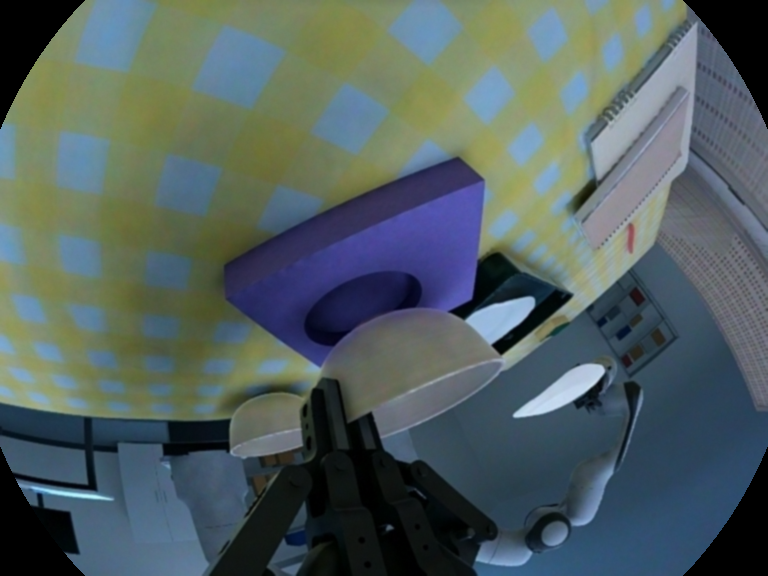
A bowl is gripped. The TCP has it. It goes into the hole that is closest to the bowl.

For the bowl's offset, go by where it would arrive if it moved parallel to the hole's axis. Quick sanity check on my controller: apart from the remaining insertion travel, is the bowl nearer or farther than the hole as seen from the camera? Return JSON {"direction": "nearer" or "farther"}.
{"direction": "farther"}

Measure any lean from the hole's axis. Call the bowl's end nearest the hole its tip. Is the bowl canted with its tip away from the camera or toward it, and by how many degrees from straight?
Tip away from the camera, 1.7°

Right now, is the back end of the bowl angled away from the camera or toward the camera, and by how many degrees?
Toward the camera, 1.7 degrees

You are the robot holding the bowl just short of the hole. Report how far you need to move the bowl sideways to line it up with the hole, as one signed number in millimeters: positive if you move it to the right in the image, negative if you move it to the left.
-4.5 mm

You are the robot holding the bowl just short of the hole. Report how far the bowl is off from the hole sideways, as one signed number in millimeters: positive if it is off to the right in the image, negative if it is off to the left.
+4.5 mm
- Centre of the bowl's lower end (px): (380, 331)
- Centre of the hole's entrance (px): (365, 314)
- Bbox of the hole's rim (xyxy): [304, 271, 421, 346]
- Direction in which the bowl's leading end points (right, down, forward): [-0.37, -0.74, 0.56]
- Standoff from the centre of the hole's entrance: 14.8 mm
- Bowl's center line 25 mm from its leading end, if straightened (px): (395, 364)
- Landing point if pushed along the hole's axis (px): (372, 314)
